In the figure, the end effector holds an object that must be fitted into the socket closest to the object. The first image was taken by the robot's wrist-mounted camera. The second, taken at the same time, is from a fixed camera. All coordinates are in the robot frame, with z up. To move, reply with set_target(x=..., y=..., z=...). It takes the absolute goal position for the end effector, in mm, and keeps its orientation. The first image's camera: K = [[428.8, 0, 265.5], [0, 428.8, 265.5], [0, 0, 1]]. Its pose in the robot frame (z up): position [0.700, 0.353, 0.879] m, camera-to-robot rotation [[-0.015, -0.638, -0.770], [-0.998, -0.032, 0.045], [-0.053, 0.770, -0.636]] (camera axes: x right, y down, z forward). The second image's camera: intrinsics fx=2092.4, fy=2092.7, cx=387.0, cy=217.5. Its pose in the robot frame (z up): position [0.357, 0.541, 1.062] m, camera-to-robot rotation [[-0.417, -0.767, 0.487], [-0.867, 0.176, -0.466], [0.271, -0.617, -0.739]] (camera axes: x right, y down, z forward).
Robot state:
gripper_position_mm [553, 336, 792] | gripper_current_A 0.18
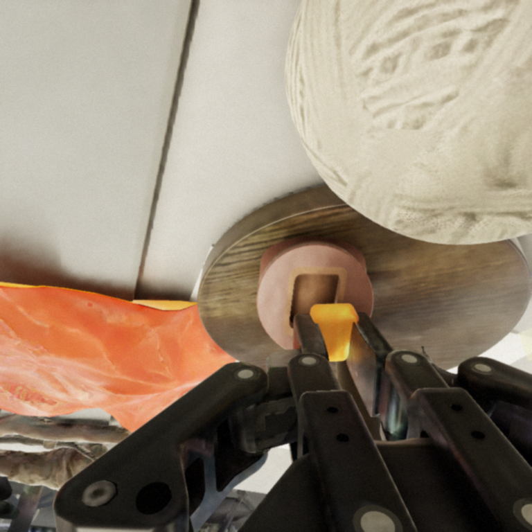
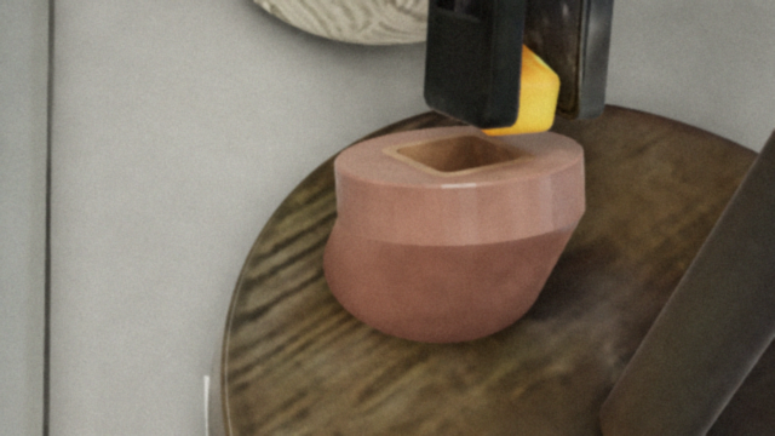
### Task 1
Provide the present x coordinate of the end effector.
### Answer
553
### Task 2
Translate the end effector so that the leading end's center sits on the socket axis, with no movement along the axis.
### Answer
set_target(x=558, y=341, z=788)
